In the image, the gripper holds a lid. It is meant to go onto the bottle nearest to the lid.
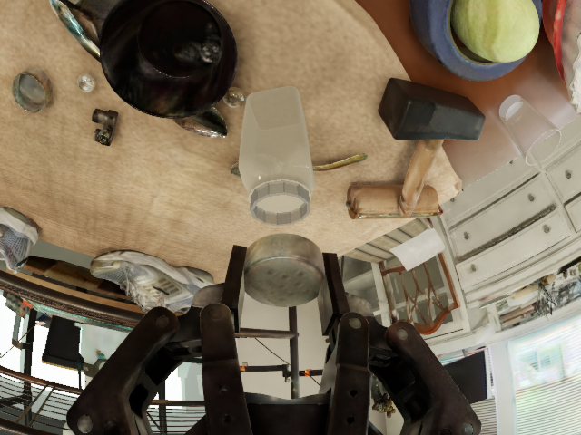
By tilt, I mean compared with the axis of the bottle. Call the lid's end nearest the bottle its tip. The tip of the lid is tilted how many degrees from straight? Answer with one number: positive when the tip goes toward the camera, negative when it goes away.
-22°
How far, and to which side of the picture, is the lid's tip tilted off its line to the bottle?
3° to the right
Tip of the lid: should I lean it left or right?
Left.
